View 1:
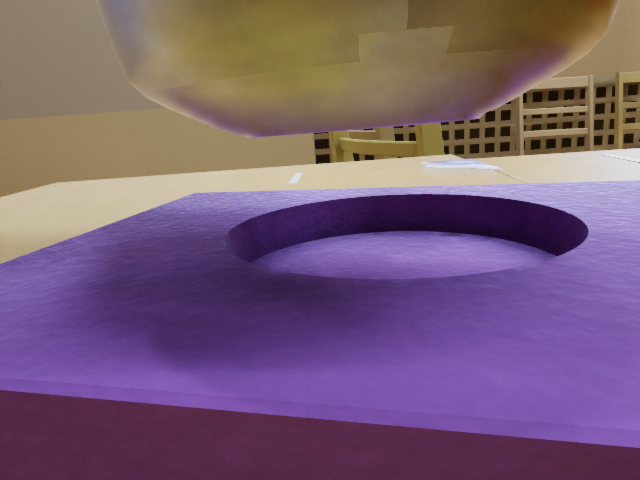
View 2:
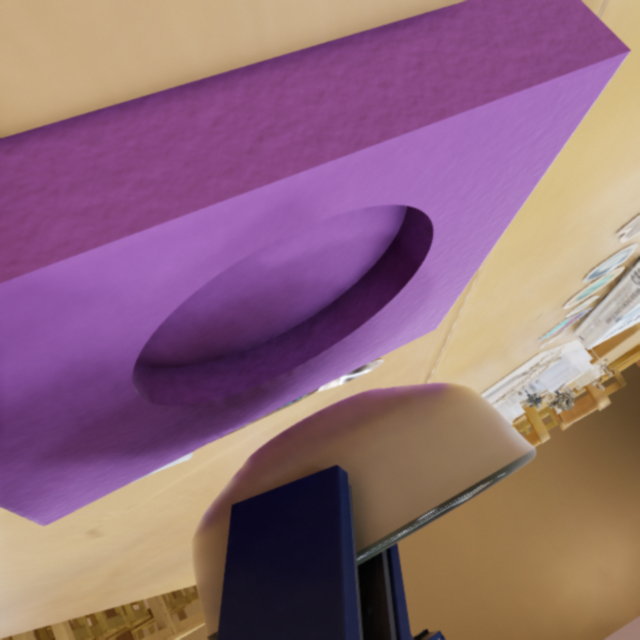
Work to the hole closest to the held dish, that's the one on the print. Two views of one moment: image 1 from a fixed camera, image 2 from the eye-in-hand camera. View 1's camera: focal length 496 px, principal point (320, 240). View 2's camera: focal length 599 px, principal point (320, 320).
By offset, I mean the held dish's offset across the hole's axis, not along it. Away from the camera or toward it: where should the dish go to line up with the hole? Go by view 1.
Away from it
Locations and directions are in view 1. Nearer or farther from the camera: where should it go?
farther
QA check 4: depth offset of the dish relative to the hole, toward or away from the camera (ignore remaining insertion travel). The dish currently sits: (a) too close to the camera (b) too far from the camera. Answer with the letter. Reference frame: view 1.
a
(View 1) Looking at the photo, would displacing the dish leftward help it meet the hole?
No
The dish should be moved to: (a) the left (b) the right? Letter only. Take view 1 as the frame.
b
